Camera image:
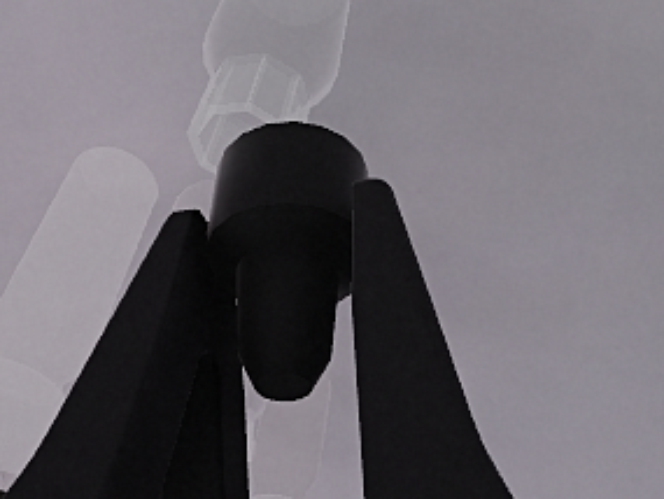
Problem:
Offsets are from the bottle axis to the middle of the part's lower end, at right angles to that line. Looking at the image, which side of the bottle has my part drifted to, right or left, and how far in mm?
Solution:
Right, 7 mm

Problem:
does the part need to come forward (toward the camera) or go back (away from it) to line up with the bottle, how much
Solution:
forward, 1 mm

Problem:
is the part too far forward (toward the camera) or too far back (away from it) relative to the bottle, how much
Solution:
too far back, 1 mm

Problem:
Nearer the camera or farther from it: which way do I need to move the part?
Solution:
Nearer the camera.

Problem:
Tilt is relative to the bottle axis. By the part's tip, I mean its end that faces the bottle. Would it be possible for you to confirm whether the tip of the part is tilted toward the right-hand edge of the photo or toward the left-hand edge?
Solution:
It is tilted toward the left-hand edge.

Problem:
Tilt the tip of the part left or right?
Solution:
Right

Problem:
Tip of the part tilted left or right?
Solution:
Left
